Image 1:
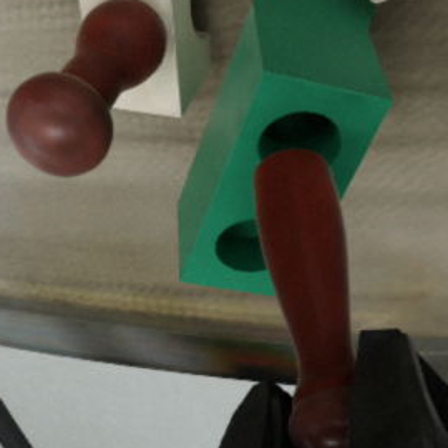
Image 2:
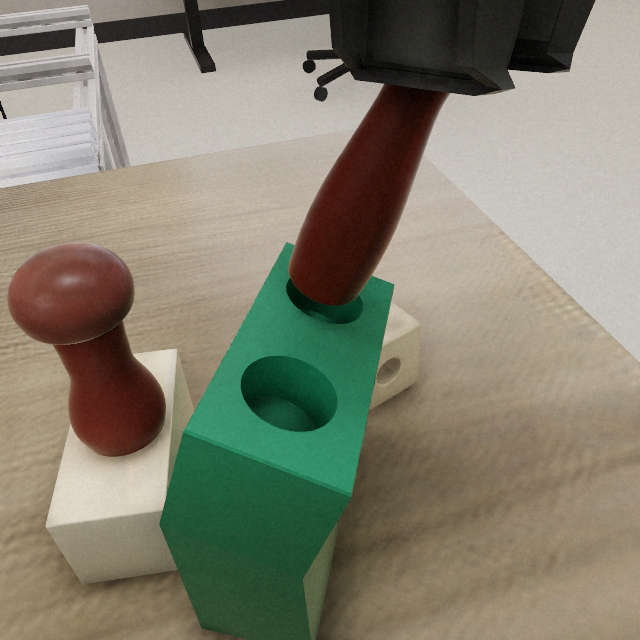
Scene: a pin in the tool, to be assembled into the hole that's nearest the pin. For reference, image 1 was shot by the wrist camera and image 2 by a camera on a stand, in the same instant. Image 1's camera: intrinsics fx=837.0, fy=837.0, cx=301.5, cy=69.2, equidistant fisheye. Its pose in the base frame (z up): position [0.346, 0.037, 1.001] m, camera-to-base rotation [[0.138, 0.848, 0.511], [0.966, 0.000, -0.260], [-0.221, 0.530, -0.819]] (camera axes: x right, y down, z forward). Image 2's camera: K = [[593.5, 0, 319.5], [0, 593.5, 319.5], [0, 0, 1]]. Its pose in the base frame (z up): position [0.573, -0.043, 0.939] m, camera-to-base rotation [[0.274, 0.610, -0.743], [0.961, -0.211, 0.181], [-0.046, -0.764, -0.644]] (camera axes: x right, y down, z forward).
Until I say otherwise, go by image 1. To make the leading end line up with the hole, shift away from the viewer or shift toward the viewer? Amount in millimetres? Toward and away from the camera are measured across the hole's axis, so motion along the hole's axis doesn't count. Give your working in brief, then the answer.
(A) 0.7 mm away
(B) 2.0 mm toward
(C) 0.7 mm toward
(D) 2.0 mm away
Image 1: leading end at [291, 173], hole at [300, 145]
Image 2: leading end at [323, 279], hole at [325, 296]
Let g be the gap along the axis, d the offset away from image 1's camera, and s the offset to the right in image 1
s ≈ -3.2 mm
In image 1 it looks 5.9 mm out along the axis: 0.65 g + 0.76 d + 0.01 s = 5.9
In image 2 it looks 3.6 mm out along the axis: 0.82 g - 0.5 d + 0.28 s = 3.6
Solving: g = 6.7 mm, d = 2.0 mm
So: B
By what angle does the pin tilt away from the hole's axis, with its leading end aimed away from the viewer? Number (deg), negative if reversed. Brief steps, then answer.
If it were straight, the pin would be seen about 42° from end-on
It's seen about 49° from end-on
Its rear end leans 49 - 42 = 7° away from the viewer, so its leading end points toward the viewer
So: -7
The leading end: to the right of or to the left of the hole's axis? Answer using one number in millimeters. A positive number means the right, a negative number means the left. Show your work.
Leading end at [291, 173], hole at [300, 145]
Gap along the axis ≈ 6.7 mm
Pushed straight in, it lands at [287, 154]
Its miss has a component of 13.7 px to the left
Scale that way ≈ 4.23 px/mm
Offset = 13.7 / 4.23 = 3.2 mm
So: -3.2
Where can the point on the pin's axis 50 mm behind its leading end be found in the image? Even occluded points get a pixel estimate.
[327, 363]
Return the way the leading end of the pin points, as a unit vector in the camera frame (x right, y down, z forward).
[-0.15, -0.66, 0.74]
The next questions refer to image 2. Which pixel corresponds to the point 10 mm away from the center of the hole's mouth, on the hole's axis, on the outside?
[338, 264]
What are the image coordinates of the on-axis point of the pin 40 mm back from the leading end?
[394, 132]
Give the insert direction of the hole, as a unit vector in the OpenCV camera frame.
[-0.30, 0.74, 0.60]
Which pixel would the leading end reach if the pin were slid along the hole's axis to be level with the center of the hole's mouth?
[315, 300]
